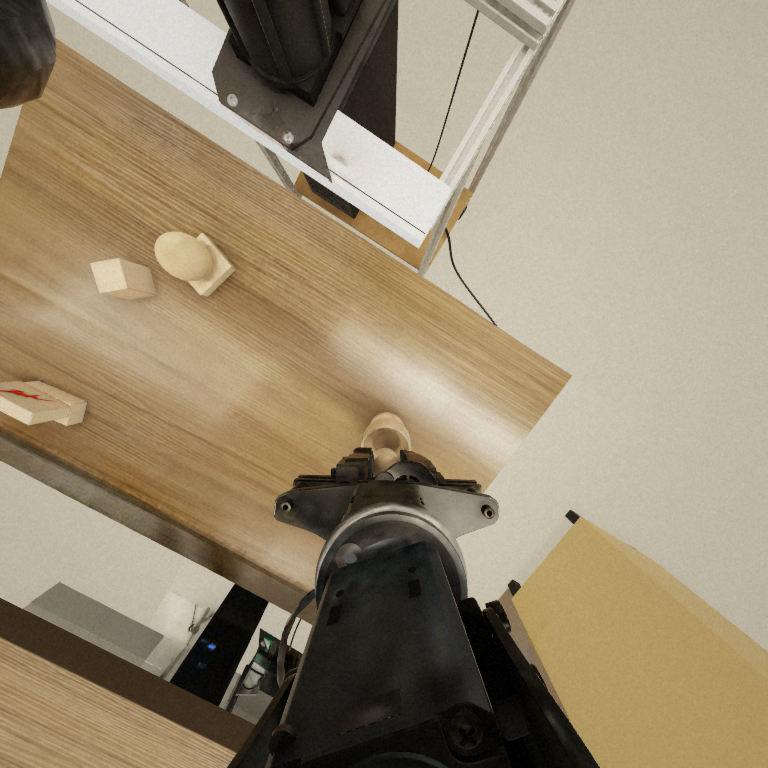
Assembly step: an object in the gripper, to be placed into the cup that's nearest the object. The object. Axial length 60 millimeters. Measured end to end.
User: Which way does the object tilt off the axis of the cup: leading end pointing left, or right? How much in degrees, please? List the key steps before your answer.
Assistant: Leading end at (384, 462)
50 mm back along its center line: (386, 468)
If it were straight, that would be at (383, 496)
The difference has a component of 1.9 px right
At about 1.43 px/mm, that's 1.9 / 1.43 = 1.3 mm
Its tail end leans asin(1.3 / 50) = 1° that way, so its leading end points left
Answer: Left, 1°
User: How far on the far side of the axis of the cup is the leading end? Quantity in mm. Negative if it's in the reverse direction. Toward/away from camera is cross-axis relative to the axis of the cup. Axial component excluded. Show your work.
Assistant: Leading end at (384, 462), cup at (386, 449)
Gap along the axis ≈ 7.0 mm
Pushed straight in, it lands at (385, 458)
Its miss has a component of 8.9 px to the far side
Scale that way ≈ 1.01 px/mm
Offset = 8.9 / 1.01 = 8.8 mm
Answer: +8.8
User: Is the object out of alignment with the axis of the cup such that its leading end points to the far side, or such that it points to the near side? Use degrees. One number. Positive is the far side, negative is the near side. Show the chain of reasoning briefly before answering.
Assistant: If it were straight, the object would be seen about 27° from end-on
It's seen about 5° from end-on
Its tail end leans 27 - 5 = 22° to the near side, so its leading end points to the far side
Answer: +22
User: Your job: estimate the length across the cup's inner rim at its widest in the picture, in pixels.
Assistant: 45 px
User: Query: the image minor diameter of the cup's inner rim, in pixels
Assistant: 43 px
